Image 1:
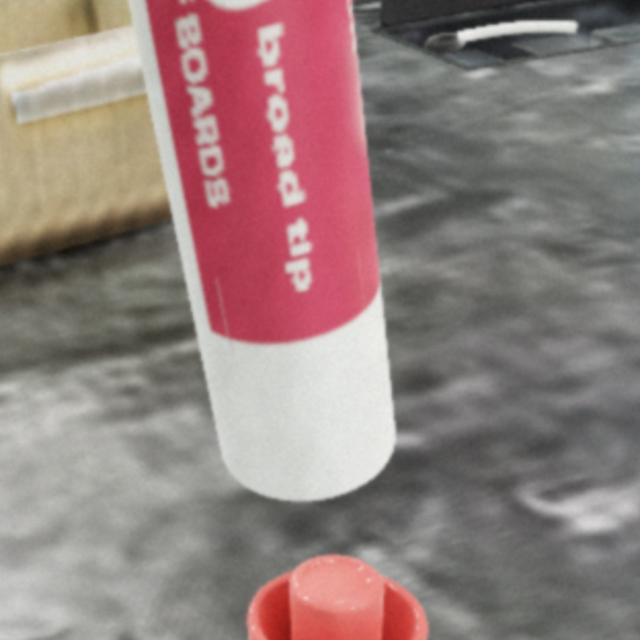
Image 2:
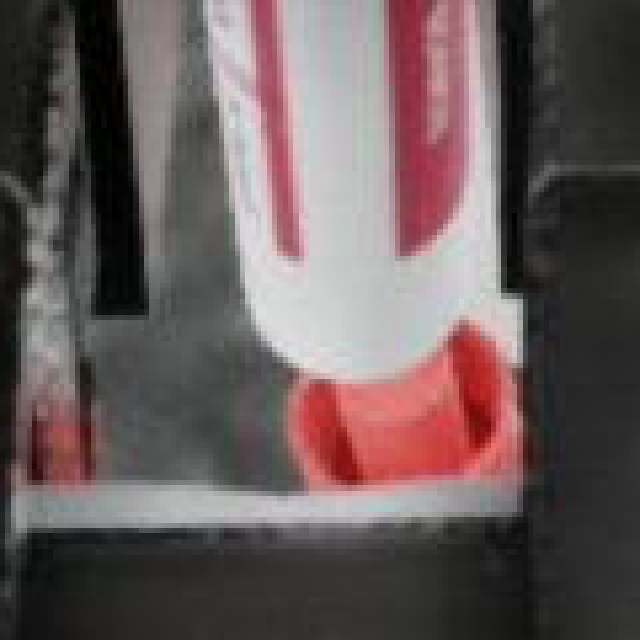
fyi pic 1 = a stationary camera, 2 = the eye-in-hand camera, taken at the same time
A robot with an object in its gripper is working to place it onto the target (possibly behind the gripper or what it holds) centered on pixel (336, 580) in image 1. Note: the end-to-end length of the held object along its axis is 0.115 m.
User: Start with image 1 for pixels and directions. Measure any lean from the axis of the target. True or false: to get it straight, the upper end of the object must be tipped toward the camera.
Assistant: False

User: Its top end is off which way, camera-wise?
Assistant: Toward the camera.

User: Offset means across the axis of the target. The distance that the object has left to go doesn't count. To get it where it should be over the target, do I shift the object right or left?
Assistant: right

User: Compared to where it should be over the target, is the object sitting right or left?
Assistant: left

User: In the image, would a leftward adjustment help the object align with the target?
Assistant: No

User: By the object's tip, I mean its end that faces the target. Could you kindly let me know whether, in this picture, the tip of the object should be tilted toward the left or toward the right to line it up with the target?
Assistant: The tip should be tilted toward the left.

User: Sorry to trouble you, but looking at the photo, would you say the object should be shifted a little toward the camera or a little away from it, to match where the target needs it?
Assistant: away
